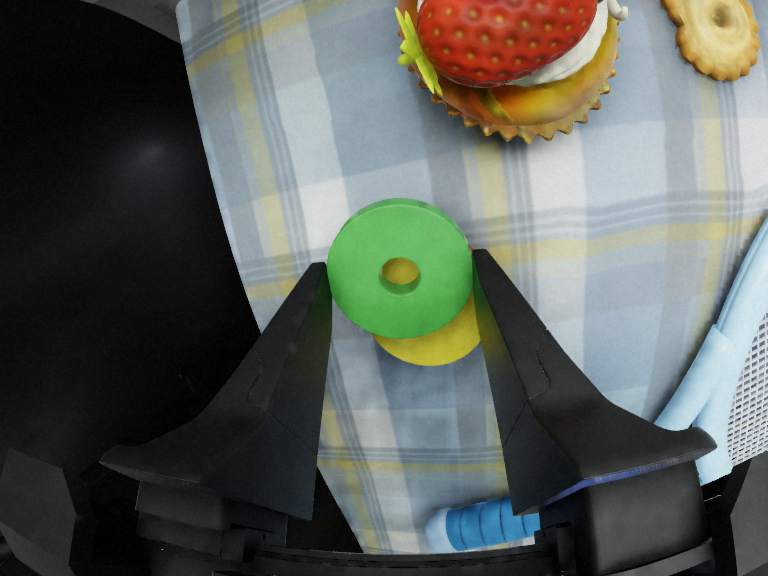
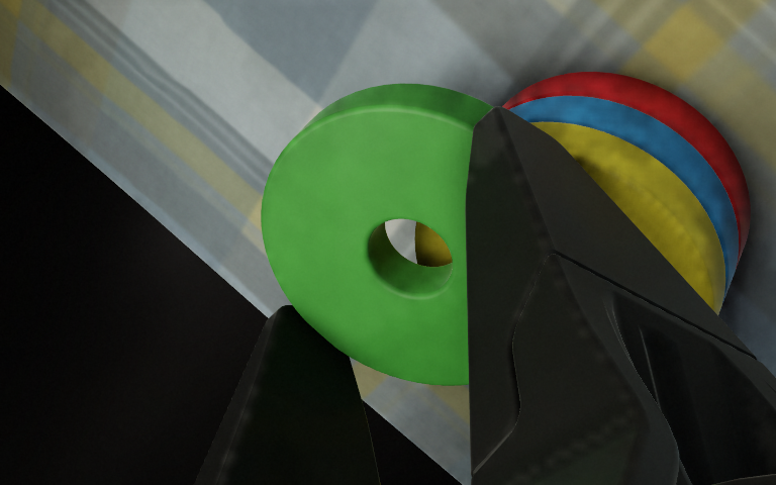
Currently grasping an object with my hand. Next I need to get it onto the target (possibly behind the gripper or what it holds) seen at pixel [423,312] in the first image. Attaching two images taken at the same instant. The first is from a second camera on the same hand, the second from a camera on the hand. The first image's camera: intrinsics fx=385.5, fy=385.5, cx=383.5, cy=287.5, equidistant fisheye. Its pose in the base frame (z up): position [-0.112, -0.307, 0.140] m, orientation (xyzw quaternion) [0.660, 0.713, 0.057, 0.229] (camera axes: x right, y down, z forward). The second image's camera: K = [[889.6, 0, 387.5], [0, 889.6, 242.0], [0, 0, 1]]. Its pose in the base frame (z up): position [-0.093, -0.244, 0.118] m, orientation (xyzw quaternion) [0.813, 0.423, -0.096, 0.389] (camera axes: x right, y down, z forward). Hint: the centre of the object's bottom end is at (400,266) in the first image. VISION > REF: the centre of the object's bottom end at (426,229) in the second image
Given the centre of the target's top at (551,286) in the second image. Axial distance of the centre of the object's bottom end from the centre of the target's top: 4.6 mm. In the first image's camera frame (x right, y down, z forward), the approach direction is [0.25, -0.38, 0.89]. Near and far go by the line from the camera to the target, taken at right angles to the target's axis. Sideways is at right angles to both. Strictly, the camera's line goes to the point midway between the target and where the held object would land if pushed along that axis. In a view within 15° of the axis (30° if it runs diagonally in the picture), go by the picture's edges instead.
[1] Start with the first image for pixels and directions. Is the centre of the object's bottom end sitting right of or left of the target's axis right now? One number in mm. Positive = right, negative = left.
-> -13.1
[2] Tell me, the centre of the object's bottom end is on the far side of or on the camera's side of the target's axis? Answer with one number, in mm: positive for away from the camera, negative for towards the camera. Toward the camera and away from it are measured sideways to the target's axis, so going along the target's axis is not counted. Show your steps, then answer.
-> The first image: leading end at (400,266), target at (423,312)
The second image: leading end at (426,229), target at (551,286)
Let g be the gap along the axis, d the offset away from the first image's camera, and s the offset to the right in the first image
s ≈ -13.1 mm
In the first image it looks -11.0 mm out along the axis: 0.47 g + 0.88 d + 0.1 s = -11.0
In the second image it looks 2.2 mm out along the axis: 0.69 g + 0.54 d - 0.49 s = 2.2
Solving: g = 4.3 mm, d = -13.3 mm
Answer: -13.3
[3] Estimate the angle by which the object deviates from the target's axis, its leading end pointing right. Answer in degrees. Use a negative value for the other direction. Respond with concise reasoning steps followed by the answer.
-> Leading end at (400,266)
10 mm back along its center line: (399,280)
If it were straight, that would be at (393,278)
The difference has a component of 6.4 px right
At about 3.47 px/mm, that's 6.4 / 3.47 = 1.8 mm
Its back end leans asin(1.8 / 10) = 10° that way, so its leading end points left
Answer: -10
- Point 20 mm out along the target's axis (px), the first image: (412,342)
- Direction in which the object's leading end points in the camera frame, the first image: [0.08, -0.45, 0.89]
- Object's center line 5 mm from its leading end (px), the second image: (415,248)
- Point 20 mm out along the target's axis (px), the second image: (493,379)
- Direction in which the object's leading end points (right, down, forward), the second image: [0.34, -0.52, 0.79]
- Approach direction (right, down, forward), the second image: [0.48, -0.55, 0.68]
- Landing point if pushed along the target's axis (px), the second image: (440,212)
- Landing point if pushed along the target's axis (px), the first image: (403,261)
